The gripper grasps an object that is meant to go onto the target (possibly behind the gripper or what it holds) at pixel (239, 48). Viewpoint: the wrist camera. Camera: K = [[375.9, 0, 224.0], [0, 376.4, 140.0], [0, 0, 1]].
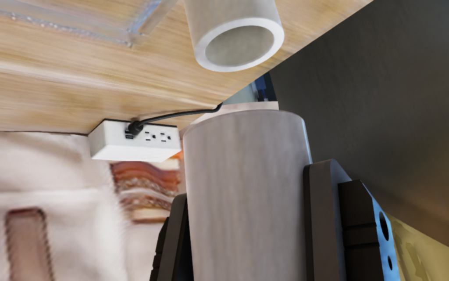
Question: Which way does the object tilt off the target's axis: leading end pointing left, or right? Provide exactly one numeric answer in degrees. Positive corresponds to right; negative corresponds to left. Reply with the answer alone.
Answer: +5.6

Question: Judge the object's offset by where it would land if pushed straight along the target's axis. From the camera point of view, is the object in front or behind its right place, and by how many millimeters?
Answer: Behind, 2 mm

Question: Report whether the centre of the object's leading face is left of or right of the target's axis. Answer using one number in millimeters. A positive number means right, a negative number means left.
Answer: -5

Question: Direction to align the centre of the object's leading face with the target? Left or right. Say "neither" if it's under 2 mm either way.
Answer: Right
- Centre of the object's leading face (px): (243, 132)
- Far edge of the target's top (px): (244, 70)
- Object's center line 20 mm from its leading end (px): (252, 204)
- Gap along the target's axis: 25 mm
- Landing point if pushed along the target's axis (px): (225, 56)
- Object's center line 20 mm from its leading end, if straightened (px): (260, 202)
